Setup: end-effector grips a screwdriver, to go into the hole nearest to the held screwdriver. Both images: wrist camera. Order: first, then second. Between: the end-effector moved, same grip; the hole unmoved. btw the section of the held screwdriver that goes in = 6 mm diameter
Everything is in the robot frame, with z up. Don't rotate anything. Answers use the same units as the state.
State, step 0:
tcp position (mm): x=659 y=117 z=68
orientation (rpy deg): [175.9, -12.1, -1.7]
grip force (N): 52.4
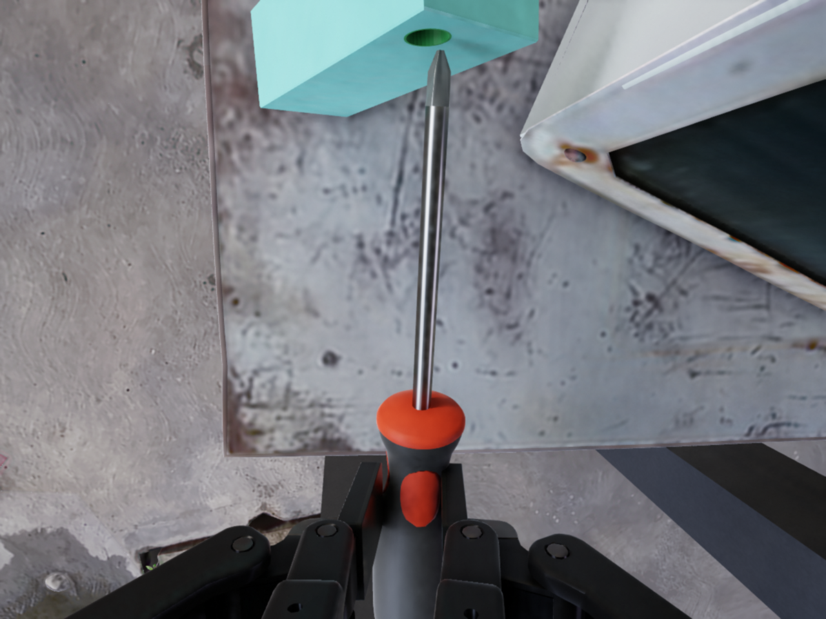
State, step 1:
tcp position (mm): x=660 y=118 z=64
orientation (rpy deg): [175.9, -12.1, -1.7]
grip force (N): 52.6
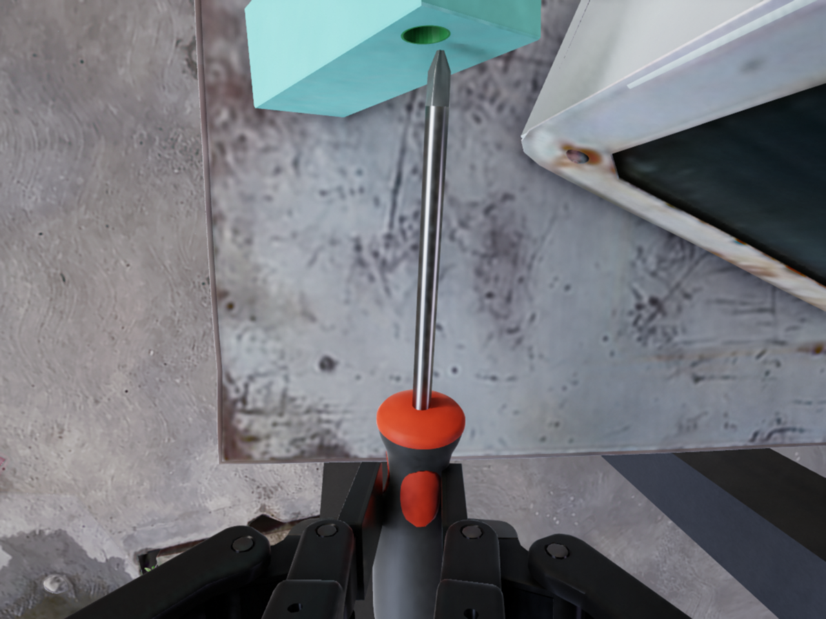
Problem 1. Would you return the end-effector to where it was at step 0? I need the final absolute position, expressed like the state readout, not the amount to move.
x=659 y=117 z=68
